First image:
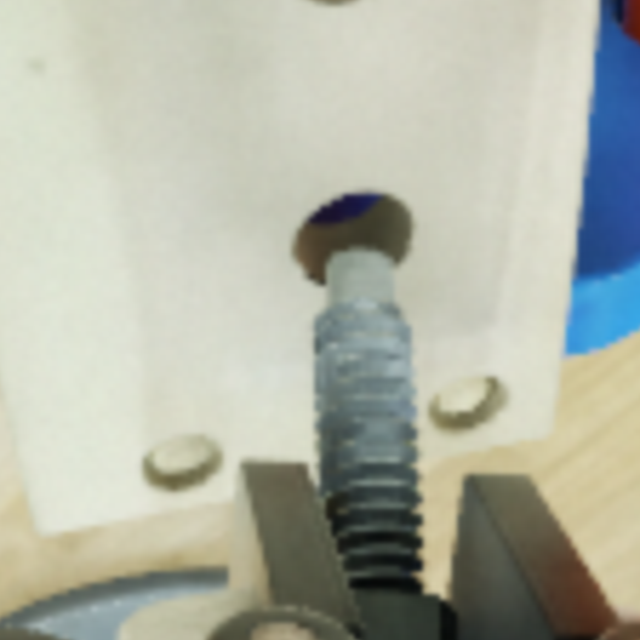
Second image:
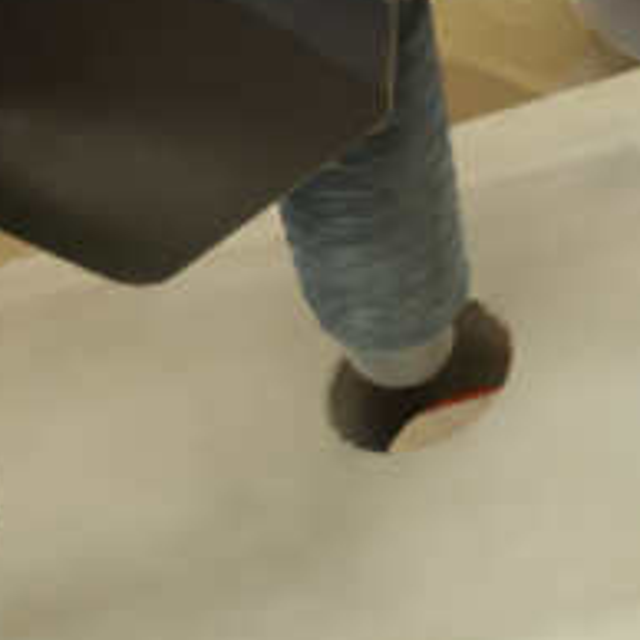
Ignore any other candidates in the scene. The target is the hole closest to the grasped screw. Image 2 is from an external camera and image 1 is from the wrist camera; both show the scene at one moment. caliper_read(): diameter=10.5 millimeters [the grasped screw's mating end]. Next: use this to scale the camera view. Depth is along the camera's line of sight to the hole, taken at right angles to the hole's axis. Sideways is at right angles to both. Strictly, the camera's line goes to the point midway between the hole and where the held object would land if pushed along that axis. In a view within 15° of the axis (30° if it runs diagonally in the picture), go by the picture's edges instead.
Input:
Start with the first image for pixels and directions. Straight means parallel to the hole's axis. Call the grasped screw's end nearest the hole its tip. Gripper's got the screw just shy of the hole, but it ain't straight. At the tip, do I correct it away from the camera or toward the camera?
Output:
Away
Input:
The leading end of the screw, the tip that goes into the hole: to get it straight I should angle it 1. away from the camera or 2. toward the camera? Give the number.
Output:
1
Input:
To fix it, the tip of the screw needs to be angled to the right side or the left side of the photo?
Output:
It needs to be angled to the left side.
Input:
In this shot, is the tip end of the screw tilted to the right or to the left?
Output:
It's tilted to the right.
